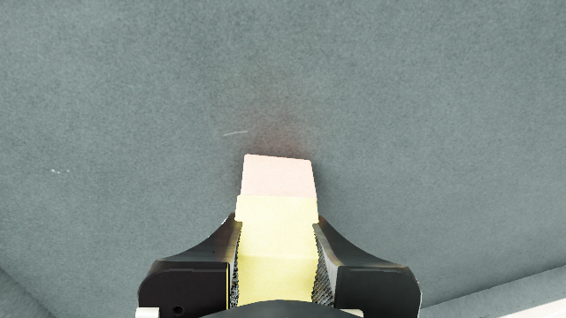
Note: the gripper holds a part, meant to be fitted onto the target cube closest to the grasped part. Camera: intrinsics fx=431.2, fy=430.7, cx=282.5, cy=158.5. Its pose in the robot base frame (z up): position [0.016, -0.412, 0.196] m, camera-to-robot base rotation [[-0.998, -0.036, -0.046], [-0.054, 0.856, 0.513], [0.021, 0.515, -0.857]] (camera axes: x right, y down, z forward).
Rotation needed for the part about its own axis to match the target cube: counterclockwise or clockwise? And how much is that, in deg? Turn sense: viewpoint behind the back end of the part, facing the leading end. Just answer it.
4° clockwise
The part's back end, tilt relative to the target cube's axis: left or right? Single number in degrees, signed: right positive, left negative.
-1
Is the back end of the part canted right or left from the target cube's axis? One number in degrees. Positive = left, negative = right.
1
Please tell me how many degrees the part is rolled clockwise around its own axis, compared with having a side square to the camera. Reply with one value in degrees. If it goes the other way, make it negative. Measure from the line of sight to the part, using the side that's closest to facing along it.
3
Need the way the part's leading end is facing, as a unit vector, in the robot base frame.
[-0.01, -0.10, -1.00]
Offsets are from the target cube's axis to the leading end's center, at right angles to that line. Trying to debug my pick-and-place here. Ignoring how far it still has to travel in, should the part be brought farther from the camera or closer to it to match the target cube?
Farther
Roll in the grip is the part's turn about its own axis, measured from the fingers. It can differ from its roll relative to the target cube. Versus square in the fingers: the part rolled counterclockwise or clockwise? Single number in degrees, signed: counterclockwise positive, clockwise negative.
-1
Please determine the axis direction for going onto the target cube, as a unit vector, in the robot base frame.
[0.00, 0.00, -1.00]
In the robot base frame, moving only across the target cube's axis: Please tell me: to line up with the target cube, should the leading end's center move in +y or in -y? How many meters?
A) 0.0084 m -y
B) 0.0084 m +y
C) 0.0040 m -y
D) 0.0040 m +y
D
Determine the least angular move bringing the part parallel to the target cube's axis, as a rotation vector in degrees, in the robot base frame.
[6, 0, 0]
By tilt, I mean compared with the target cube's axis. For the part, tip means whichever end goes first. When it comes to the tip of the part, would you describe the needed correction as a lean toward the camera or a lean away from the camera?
Away
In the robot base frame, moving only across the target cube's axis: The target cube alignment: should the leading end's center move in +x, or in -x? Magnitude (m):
0.0002 m -x
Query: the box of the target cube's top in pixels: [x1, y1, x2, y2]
[235, 192, 317, 255]
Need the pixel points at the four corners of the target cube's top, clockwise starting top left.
[241, 192], [317, 199], [305, 255], [235, 250]
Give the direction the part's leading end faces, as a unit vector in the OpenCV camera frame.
[-0.01, -0.60, 0.80]
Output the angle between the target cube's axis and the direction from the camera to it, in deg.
40
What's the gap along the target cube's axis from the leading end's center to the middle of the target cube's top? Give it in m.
0.0027 m
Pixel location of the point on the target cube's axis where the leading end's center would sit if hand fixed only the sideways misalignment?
[275, 229]
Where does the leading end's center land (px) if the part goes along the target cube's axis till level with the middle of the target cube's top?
[274, 219]
